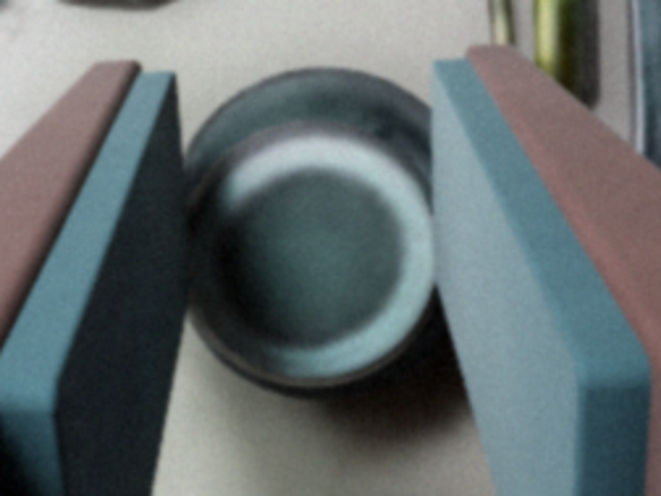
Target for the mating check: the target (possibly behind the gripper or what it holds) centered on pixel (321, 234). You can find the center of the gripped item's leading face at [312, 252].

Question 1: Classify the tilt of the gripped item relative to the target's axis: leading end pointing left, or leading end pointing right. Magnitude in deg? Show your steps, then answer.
Leading end at [312, 252]
10 mm back along its center line: [313, 267]
If it were straight, that would be at [304, 254]
The difference has a component of 9.0 px right
At about 12.03 px/mm, that's 9.0 / 12.03 = 0.7 mm
Its tail end leans asin(0.7 / 10) = 4° that way, so its leading end points left
So: 4° left
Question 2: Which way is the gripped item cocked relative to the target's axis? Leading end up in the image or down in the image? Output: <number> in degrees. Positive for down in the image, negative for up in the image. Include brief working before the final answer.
Leading end at [312, 252]
10 mm back along its center line: [313, 267]
If it were straight, that would be at [304, 254]
The difference has a component of 13.8 px down in the image
At about 12.07 px/mm, that's 13.8 / 12.07 = 1.1 mm
Its tail end leans asin(1.1 / 10) = 6° that way, so its leading end points up in the image
So: -6
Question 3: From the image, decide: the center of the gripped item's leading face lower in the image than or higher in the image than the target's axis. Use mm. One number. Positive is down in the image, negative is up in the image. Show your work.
Leading end at [312, 252], target at [321, 234]
Gap along the axis ≈ 10.1 mm
Pushed straight on, it lands at [319, 251]
Its miss has a component of 16.4 px down in the image
Scale that way ≈ 10.13 px/mm
Offset = 16.4 / 10.13 = 1.6 mm
So: 1.6
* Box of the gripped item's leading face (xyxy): [181, 122, 443, 379]
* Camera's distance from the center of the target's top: 12.4 cm
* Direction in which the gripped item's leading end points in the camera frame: [-0.01, -0.14, 0.99]
